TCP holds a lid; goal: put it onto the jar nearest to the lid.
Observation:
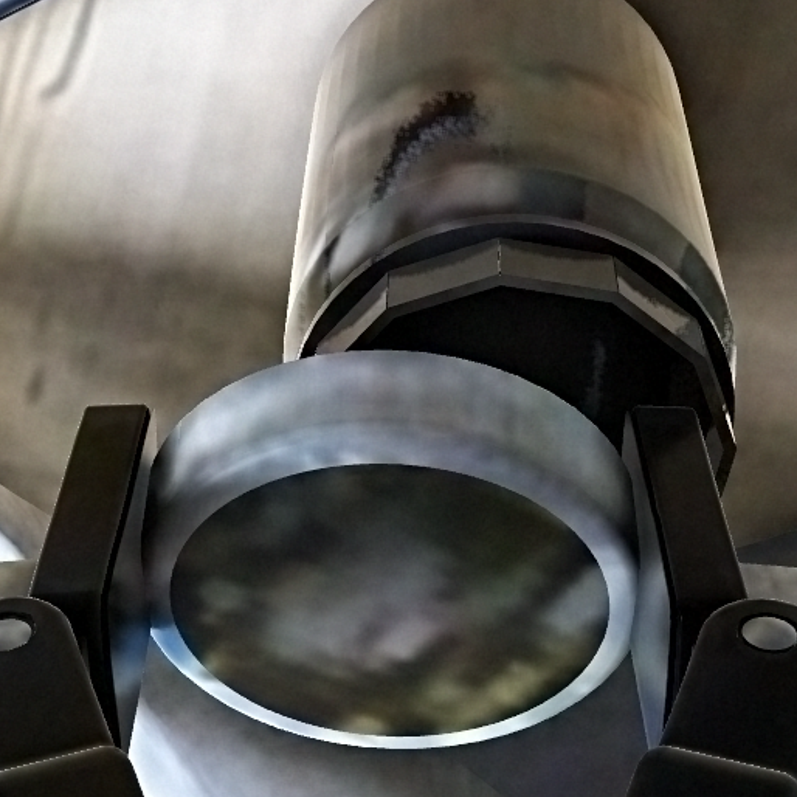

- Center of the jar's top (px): [514, 463]
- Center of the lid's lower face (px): [390, 522]
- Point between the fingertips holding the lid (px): [390, 463]
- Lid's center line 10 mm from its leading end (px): [387, 595]
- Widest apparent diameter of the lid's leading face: 495 px
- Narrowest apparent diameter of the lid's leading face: 323 px
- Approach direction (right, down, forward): [0.03, -0.52, 0.85]
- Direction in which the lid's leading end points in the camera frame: [0.04, -0.69, 0.72]
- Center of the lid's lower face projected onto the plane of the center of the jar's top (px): [392, 487]
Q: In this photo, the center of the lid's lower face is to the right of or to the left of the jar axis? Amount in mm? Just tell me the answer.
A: Left, 14 mm
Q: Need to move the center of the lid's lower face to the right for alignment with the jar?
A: Yes
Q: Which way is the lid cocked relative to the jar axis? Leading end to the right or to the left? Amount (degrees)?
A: Right, 1 deg
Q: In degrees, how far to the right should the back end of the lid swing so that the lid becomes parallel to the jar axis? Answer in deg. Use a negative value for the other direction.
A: +1
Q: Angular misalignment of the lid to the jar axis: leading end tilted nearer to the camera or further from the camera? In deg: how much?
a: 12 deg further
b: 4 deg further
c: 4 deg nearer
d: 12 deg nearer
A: d
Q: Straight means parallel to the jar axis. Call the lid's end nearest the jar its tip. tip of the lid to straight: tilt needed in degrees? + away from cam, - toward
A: +12°
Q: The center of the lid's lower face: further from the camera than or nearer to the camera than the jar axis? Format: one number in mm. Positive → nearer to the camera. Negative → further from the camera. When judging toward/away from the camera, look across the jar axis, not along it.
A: -3
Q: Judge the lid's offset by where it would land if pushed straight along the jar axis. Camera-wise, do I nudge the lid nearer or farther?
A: nearer
